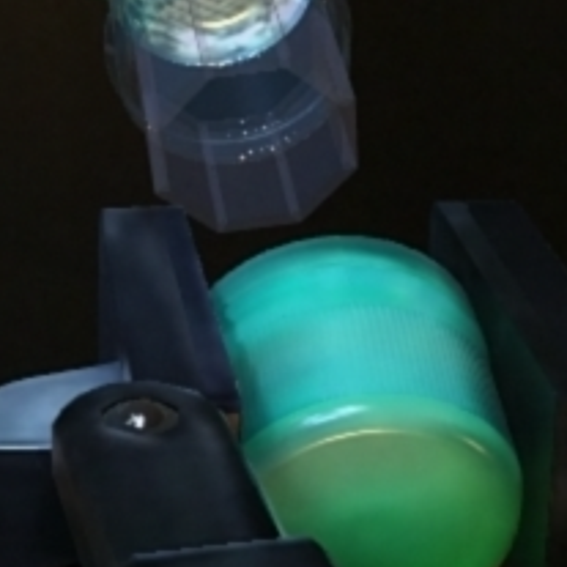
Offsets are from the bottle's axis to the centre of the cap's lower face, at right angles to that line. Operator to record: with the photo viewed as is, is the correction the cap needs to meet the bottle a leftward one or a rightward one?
Leftward
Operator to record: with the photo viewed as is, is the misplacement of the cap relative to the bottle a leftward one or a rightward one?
Rightward
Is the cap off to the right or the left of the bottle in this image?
The right
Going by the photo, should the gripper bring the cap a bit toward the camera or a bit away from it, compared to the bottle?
A bit toward the camera, 5.2 mm.
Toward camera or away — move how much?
5.2 mm toward the camera.
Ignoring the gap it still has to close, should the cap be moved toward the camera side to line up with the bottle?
Yes
